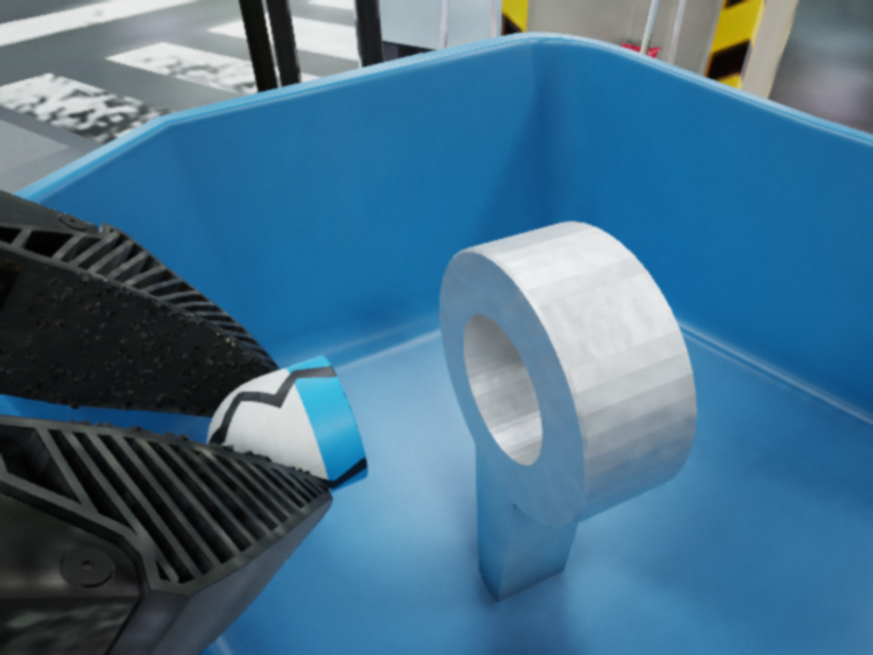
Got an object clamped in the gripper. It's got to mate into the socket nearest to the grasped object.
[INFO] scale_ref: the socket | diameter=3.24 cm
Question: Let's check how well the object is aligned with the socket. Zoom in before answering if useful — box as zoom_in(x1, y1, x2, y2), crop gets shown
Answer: zoom_in(180, 160, 670, 650)
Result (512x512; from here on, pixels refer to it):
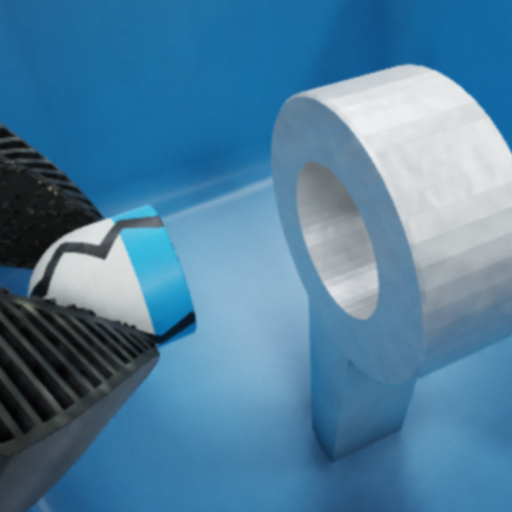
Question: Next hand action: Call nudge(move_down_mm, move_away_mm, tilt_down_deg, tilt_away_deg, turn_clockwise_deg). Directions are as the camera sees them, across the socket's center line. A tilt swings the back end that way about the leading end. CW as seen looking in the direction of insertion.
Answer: nudge(5.5, -10.7, -2, 0, 0)
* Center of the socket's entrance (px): (333, 240)
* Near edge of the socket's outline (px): (367, 230)
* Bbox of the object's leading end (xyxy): [147, 204, 197, 332]
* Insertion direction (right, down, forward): [0.91, -0.28, 0.31]
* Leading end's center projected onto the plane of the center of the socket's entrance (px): (306, 221)
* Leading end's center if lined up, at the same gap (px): (187, 292)
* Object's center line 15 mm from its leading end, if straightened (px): (96, 293)
